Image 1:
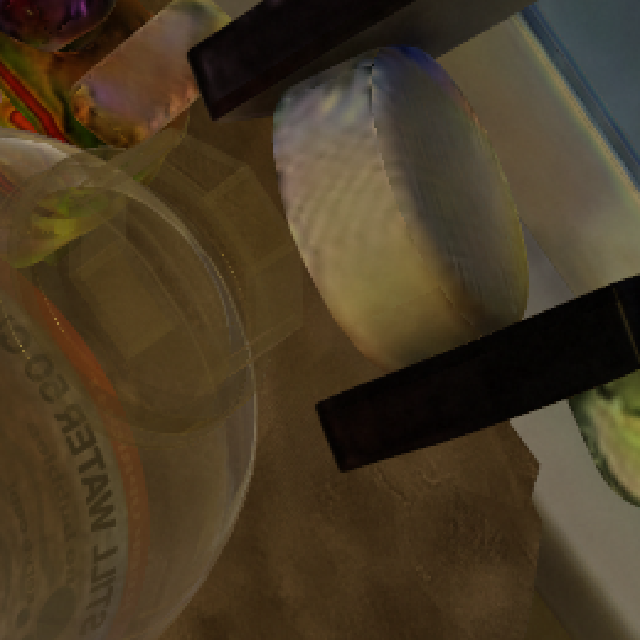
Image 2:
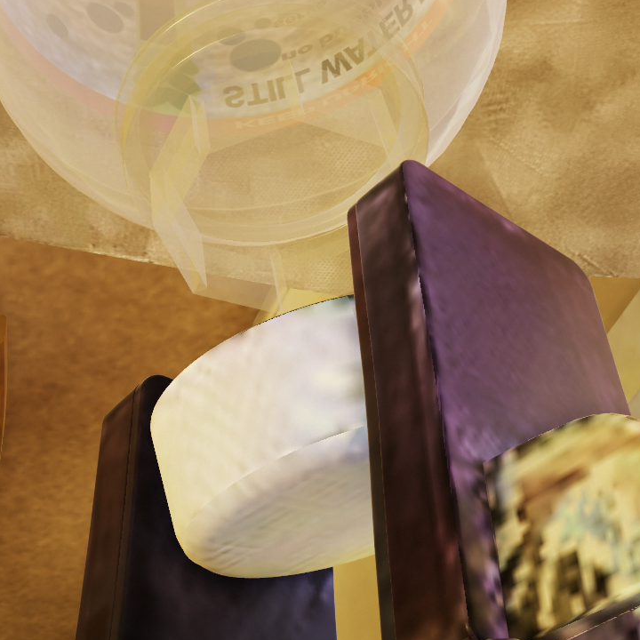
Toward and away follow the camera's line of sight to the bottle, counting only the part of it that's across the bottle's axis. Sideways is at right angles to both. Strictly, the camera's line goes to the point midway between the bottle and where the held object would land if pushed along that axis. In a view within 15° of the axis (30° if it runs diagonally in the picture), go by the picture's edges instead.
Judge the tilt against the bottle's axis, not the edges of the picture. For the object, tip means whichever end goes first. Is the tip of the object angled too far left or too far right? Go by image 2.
Too far left

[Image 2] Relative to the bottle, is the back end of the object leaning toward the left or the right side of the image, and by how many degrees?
Toward the right side, 6 degrees

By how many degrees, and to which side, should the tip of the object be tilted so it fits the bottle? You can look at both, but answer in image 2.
6° to the right

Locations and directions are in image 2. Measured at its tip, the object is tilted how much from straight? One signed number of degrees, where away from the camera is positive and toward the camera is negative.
-16°

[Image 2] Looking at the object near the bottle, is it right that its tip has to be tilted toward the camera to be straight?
No

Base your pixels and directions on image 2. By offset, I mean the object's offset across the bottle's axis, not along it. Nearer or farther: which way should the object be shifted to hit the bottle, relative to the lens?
Nearer

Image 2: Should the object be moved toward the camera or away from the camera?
toward the camera

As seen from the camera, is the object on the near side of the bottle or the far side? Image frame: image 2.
far
